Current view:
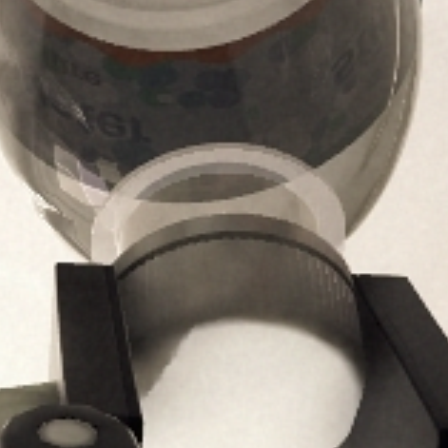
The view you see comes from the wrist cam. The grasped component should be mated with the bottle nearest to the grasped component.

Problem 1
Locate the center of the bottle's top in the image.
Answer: x=218, y=249
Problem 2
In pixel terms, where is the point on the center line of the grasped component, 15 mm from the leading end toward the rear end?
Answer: x=234, y=407
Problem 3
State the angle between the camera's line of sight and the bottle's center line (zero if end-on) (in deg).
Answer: 44°
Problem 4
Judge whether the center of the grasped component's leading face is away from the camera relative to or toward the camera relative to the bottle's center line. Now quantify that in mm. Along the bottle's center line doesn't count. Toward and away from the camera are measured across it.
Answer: Toward, 4.9 mm
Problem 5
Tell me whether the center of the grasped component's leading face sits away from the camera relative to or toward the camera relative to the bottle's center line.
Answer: Toward
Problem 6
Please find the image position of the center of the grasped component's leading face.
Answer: x=224, y=308
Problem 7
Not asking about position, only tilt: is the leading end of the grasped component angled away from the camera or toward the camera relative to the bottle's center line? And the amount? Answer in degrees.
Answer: 0°
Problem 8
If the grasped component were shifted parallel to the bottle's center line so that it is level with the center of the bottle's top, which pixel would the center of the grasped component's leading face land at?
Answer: x=215, y=220
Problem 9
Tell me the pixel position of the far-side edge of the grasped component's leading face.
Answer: x=233, y=393
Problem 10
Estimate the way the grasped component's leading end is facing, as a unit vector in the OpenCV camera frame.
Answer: [0.02, -0.69, 0.72]
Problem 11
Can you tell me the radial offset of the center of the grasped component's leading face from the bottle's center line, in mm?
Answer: 4.9 mm
